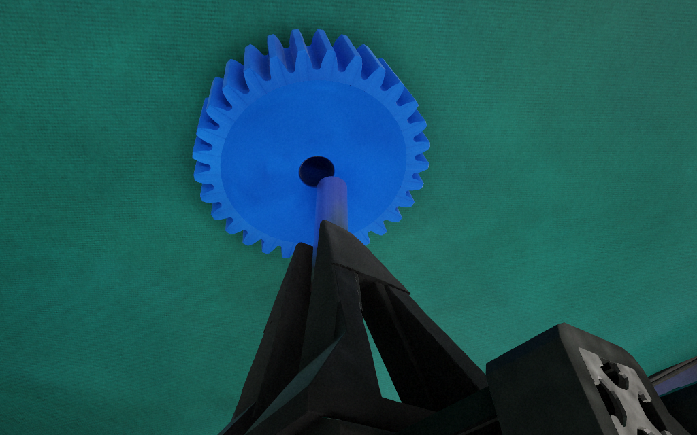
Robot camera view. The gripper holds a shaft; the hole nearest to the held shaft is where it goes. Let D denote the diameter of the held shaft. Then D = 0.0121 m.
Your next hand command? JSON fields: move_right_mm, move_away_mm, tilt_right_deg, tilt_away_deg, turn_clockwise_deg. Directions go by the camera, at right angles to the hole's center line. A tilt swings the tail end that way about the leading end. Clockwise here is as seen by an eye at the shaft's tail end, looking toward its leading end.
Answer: {"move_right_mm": -4.6, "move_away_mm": -3.1, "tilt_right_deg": 10, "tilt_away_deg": -5, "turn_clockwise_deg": 0}
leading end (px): x=332, y=187
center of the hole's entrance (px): x=316, y=172
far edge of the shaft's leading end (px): x=334, y=198
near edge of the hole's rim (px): x=313, y=157
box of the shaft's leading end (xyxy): [317, 175, 347, 198]
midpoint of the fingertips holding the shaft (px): x=331, y=251
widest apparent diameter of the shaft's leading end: 30 px
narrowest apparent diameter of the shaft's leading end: 23 px
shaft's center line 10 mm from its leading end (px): x=331, y=204
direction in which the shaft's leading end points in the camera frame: [-0.01, -0.69, 0.72]
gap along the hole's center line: 9 mm
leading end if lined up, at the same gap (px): x=319, y=183
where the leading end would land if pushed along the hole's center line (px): x=328, y=175
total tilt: 11°
